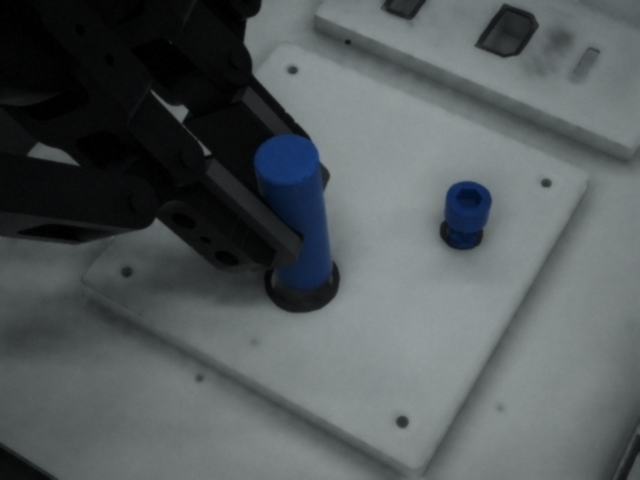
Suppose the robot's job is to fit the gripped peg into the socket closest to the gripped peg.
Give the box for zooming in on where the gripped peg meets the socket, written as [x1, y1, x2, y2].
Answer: [170, 110, 380, 320]
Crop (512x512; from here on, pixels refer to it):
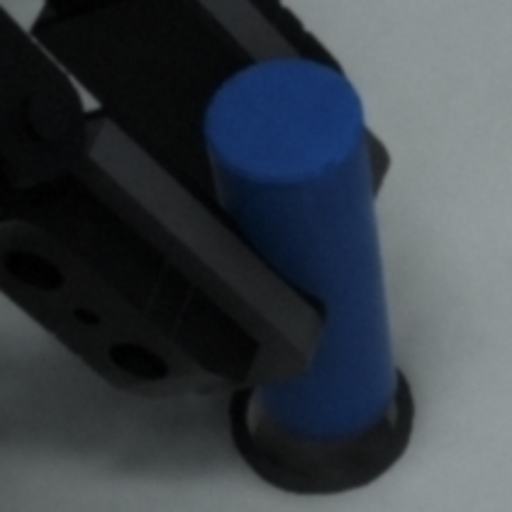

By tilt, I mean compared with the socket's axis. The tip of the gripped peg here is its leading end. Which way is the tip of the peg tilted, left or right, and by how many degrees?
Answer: Right, 4 degrees

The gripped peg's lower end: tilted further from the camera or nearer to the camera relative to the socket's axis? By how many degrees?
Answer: nearer, 1°

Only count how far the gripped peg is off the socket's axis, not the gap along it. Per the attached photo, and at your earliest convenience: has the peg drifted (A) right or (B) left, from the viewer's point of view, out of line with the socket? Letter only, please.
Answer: A

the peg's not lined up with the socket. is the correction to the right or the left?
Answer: to the left

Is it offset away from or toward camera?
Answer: Away
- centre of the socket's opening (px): [322, 414]
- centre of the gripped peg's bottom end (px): [328, 386]
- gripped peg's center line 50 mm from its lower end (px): [284, 116]
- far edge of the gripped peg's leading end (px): [325, 329]
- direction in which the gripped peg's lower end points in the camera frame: [0.08, 0.56, 0.82]
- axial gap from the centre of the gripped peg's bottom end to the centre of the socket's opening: 3.2 mm
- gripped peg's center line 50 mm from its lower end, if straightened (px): [315, 123]
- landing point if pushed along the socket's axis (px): [329, 401]
